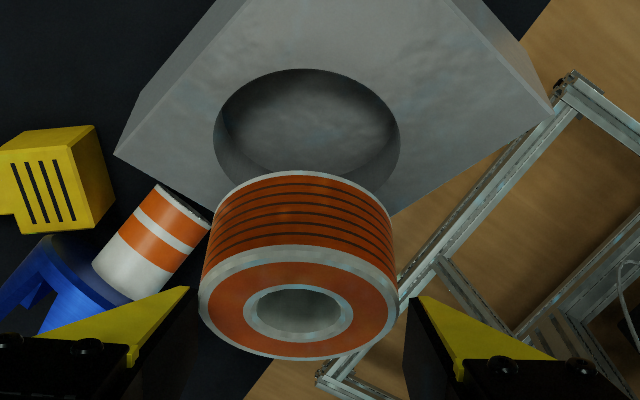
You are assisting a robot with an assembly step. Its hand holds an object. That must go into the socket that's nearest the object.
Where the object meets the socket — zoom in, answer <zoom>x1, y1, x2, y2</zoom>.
<zoom>100, 20, 480, 400</zoom>
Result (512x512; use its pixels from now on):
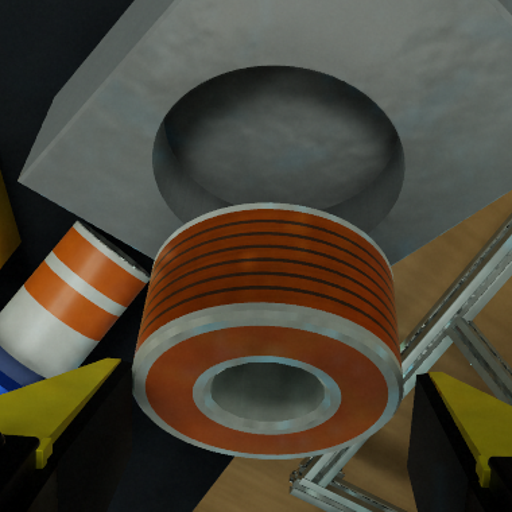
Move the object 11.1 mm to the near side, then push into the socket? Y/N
Yes. It's already straight, so go ahead.
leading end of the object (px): (273, 286)
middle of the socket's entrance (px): (278, 174)
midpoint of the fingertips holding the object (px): (266, 394)
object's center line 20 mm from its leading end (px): (267, 380)
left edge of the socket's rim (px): (152, 166)
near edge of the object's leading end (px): (278, 199)
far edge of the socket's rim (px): (273, 259)
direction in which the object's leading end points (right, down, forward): [0.02, -0.73, 0.69]
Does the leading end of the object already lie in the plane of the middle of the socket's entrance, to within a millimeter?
no
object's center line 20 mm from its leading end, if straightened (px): (267, 379)
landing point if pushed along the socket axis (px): (277, 216)
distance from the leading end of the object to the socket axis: 11.1 mm
